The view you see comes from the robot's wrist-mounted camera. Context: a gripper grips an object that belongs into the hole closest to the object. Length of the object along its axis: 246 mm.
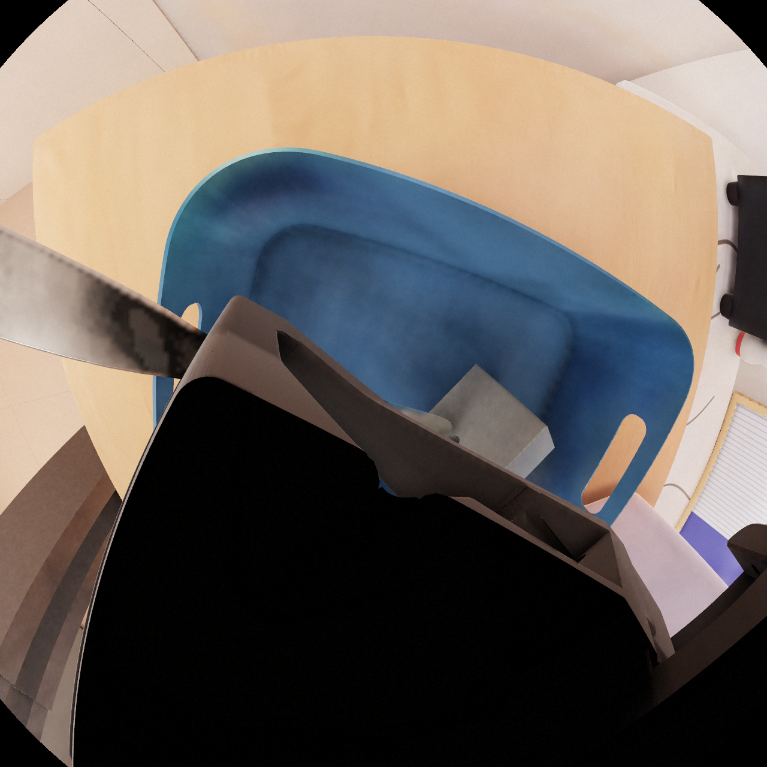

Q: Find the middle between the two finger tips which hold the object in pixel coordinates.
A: [234, 345]
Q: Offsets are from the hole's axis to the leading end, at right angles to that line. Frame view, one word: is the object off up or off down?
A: up
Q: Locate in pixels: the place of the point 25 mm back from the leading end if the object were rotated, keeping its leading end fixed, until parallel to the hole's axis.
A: [421, 418]
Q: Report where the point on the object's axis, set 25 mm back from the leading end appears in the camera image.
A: [421, 427]
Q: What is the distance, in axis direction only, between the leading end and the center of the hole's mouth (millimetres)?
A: 0.8
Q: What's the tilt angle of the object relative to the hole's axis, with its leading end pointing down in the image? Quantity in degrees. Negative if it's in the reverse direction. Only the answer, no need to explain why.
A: -9
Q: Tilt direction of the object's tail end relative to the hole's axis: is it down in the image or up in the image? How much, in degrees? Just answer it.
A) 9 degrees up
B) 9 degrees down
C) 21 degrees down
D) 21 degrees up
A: B
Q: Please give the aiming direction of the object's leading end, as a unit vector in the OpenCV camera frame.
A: [0.53, 0.24, 0.82]
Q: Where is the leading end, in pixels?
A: [444, 434]
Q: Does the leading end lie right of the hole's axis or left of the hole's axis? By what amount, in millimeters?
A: 0.6 mm right
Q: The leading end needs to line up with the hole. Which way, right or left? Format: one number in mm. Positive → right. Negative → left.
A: -0.6
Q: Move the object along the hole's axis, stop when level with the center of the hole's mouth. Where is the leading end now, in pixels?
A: [445, 434]
